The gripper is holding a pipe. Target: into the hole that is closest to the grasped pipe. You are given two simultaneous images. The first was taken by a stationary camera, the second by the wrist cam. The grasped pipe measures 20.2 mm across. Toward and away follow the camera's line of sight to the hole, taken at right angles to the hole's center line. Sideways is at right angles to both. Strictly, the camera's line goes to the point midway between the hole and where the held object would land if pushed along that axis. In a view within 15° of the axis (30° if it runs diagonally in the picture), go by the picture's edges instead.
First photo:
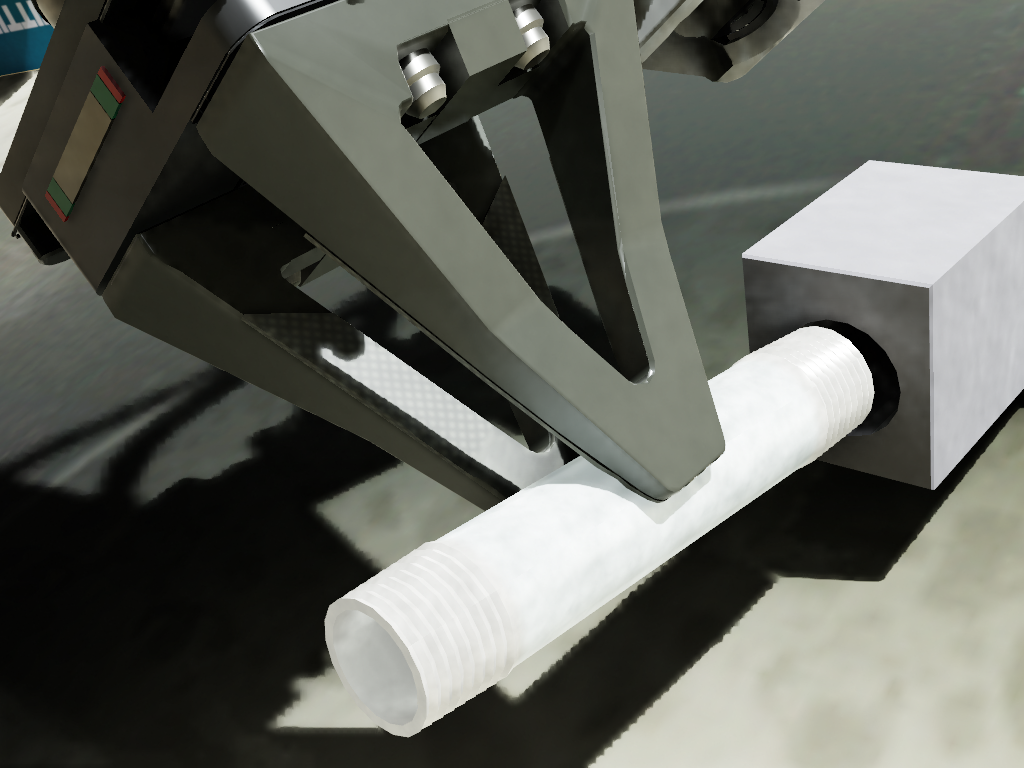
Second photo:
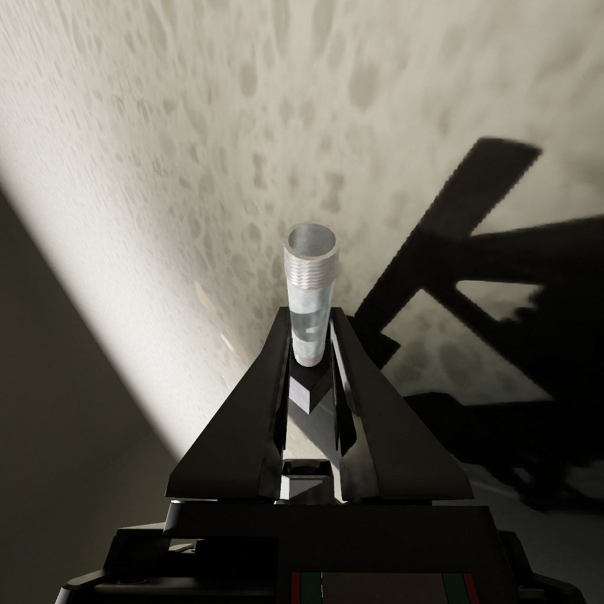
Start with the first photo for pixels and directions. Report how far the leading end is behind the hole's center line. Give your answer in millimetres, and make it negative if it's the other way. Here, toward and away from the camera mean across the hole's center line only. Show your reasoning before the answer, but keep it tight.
The first photo: leading end at [823, 379], hole at [839, 378]
The second photo: leading end at [308, 352], hole at [307, 352]
Let g be the gap along the axis, d the offset away from the first photo's camera, and s the offset downward in the first photo
s ≈ -1.7 mm
In the first photo it looks 2.0 mm out along the axis: 0.64 g + 0.77 d = 2.0
In the second photo it looks 0.5 mm across the axis (right is positive): 0.99 d - 0.17 s = 0.5
Solving: g = 2.9 mm, d = 0.2 mm
Final answer: +0.2

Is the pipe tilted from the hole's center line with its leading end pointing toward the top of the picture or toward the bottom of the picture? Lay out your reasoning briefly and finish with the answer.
Leading end at [823, 379]
50 mm back along its center line: [631, 502]
If it were straight, that would be at [654, 534]
The difference has a component of 38.4 px toward the top of the picture
At about 7.01 px/mm, that's 38.4 / 7.01 = 5.5 mm
Its rear end leans asin(5.5 / 50) = 6° that way, so its leading end points toward the bottom of the picture
Final answer: Down

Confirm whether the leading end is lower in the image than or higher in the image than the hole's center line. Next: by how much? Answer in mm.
1.7 mm higher
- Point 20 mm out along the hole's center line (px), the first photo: [779, 434]
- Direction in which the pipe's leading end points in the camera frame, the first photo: [0.70, -0.36, 0.62]
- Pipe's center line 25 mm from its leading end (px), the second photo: [309, 336]
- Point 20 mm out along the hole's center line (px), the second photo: [307, 337]
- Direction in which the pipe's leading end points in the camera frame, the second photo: [0.01, 0.55, 0.84]
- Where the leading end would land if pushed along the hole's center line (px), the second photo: [308, 354]
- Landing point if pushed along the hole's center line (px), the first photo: [831, 372]

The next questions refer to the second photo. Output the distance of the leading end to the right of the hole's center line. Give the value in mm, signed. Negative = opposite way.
+0.5

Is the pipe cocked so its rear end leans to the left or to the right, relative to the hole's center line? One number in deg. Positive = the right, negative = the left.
0
